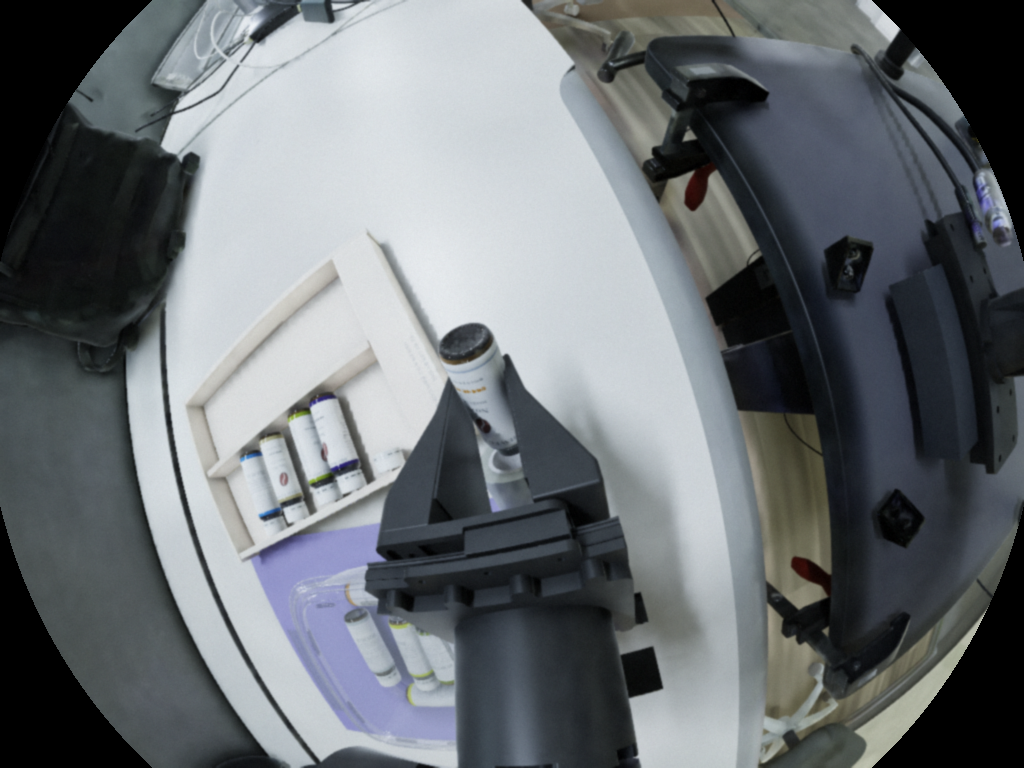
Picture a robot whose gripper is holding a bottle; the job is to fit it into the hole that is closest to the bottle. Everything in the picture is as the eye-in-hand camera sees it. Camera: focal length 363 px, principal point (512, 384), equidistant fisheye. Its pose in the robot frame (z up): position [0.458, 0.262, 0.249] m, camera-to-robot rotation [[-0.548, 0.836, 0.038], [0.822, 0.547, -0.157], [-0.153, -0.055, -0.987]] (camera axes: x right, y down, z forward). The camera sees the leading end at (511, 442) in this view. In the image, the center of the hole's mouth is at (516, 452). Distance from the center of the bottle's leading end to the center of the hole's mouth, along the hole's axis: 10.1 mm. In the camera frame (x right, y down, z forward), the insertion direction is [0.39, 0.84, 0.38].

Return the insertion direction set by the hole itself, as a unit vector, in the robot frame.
[0.50, 0.72, -0.48]
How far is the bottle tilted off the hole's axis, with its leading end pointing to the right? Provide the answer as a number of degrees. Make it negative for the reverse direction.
-1
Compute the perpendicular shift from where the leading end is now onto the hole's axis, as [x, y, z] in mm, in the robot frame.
[-0.7, -2.3, -4.1]
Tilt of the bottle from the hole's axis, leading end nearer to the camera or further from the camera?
further
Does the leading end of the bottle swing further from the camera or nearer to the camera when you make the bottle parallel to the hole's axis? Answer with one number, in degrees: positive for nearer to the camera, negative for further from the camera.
20
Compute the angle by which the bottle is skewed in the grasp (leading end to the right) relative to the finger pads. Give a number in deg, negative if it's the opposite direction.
-1
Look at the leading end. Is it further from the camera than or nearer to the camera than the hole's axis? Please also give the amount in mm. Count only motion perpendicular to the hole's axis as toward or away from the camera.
5 mm nearer
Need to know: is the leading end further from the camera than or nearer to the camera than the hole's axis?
nearer
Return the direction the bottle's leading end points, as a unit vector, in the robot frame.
[0.46, 0.49, -0.74]
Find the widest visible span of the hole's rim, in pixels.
54
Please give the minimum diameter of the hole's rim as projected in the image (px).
29
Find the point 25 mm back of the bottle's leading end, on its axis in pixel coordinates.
(496, 411)
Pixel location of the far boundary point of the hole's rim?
(510, 440)
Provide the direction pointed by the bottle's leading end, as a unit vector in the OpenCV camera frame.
[0.27, 0.69, 0.67]
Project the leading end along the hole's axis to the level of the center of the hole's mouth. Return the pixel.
(518, 456)
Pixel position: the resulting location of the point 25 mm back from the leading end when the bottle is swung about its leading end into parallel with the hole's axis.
(491, 403)
